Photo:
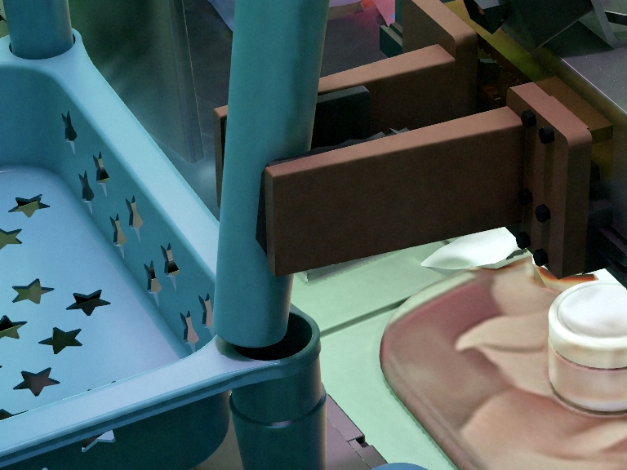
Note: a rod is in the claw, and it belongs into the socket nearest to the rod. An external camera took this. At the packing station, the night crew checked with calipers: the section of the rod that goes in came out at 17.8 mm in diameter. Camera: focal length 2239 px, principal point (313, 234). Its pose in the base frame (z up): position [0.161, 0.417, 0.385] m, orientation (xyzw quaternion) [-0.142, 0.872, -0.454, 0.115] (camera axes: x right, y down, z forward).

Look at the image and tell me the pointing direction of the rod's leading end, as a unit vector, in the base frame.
[0.13, 0.14, -0.98]

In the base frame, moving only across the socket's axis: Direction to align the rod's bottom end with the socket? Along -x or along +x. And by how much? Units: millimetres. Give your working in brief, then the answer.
Move right ≈ 5.0 mm, along [-0.90, -0.43, 0.00]
Move to the far side ≈ 1.1 mm, along [0.43, -0.90, 0.00]
x: 5.0 × -0.9 + 1.1 × 0.43 = -4.0 mm
Answer: -x, 4.0 mm

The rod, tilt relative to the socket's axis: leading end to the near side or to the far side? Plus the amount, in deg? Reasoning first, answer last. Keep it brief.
If it were straight, the rod would be seen about 54° from end-on
It's seen about 58° from end-on
Its tail end leans 58 - 54 = 4° to the far side, so its leading end points to the near side
Answer: Near side, 4°

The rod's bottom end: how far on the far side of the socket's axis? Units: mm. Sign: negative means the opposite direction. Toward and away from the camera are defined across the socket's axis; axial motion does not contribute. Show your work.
Leading end at (249, 330), socket at (271, 334)
Gap along the axis ≈ 2.7 mm
Pushed straight in, it lands at (250, 339)
Its miss has a component of 2.7 px to the near side
Scale that way ≈ 2.52 px/mm
Offset = 2.7 / 2.52 = 1.1 mm
Answer: -1.1

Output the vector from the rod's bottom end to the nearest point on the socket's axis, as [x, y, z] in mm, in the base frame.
[-4.1, -3.1, 0.0]

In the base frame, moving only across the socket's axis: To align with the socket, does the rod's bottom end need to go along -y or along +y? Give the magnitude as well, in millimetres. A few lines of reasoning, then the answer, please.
Move right ≈ 5.0 mm, along [-0.90, -0.43, 0.00]
Move to the far side ≈ 1.1 mm, along [0.43, -0.90, 0.00]
y: 5.0 × -0.43 + 1.1 × -0.9 = -3.1 mm
Answer: -y, 3.1 mm

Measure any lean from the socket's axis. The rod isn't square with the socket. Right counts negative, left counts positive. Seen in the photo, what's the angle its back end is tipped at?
-10°

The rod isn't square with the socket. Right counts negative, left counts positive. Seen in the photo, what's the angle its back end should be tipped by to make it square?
10°
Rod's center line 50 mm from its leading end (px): (268, 142)
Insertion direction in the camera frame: [0.07, 0.82, 0.56]
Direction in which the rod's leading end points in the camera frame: [-0.10, 0.87, 0.49]
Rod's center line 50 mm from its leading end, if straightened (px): (229, 151)
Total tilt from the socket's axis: 11°
